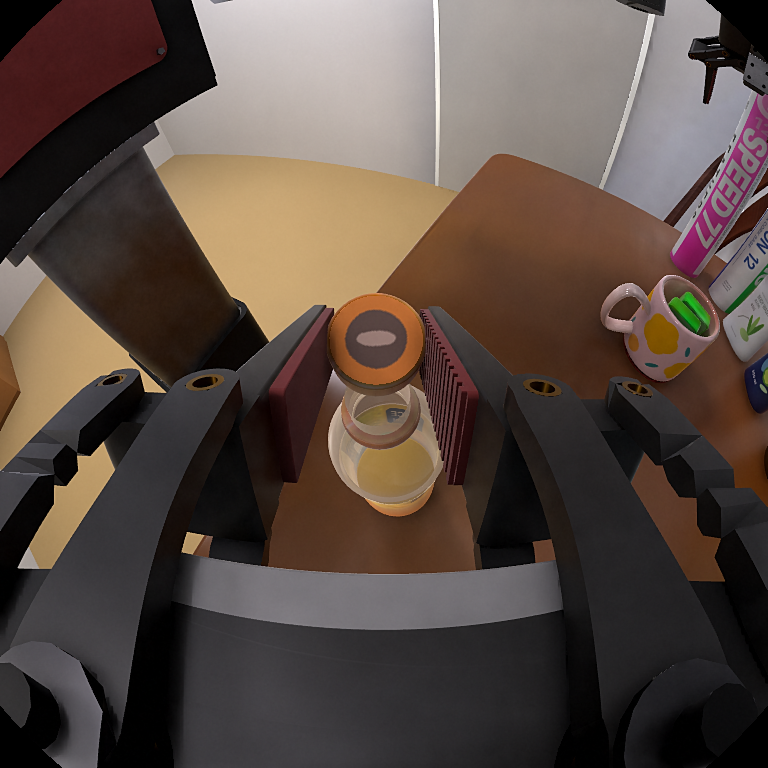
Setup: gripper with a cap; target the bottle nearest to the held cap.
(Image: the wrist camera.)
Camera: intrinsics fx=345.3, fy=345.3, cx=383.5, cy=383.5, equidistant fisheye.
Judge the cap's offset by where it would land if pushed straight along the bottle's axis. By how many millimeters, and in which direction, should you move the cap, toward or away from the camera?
6.9 mm toward the camera

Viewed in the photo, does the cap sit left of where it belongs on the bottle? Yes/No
No

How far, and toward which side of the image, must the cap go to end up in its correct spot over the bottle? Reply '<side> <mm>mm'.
left 3.0mm

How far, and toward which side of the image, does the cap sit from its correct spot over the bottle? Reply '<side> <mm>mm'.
right 3.0mm

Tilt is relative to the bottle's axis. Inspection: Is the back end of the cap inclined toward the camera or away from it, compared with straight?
The back end is inclined 17° toward the camera.
